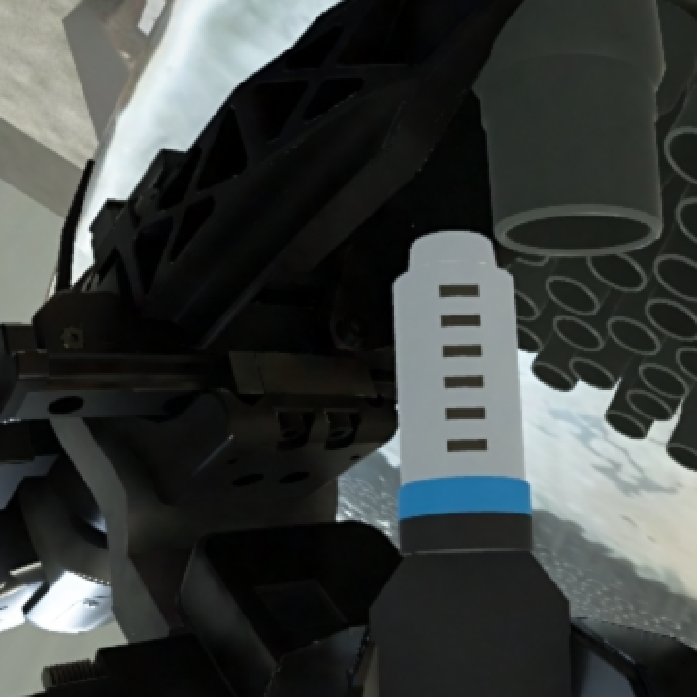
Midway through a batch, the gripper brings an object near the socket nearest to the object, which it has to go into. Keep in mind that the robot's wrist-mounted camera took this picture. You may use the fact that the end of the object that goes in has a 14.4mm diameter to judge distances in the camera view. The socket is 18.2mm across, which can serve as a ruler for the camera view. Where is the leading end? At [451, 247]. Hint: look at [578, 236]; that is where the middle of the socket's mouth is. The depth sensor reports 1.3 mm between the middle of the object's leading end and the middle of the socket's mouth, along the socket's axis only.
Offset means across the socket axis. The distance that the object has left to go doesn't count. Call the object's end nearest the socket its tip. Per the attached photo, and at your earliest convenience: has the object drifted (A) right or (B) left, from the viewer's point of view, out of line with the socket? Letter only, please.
B

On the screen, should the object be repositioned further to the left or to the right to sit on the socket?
It should be repositioned further to the right.

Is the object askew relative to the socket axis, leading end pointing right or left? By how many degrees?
left, 1 deg

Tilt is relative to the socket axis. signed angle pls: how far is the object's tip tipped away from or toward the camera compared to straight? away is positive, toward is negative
+7°

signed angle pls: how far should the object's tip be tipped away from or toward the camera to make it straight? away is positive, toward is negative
-7°

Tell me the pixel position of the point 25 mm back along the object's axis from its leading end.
[462, 443]

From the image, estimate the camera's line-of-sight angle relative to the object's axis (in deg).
67 deg

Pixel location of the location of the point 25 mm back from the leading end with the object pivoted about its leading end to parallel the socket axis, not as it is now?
[460, 446]

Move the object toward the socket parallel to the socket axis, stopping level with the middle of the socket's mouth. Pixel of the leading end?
[450, 237]
